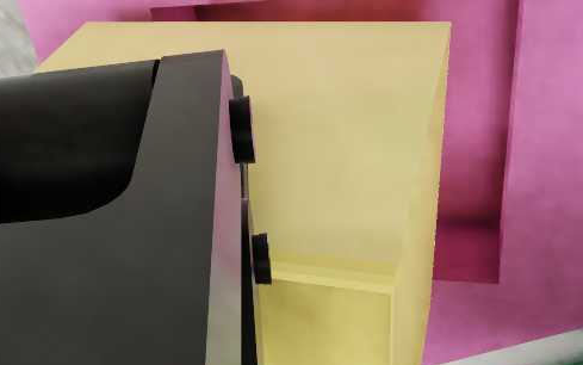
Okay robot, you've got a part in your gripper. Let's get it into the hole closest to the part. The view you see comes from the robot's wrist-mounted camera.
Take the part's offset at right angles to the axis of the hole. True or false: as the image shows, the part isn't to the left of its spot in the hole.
False

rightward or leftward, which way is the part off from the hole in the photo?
leftward

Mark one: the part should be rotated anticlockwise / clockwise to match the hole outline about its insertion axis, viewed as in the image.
anticlockwise

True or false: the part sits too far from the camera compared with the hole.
True

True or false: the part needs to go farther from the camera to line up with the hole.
False
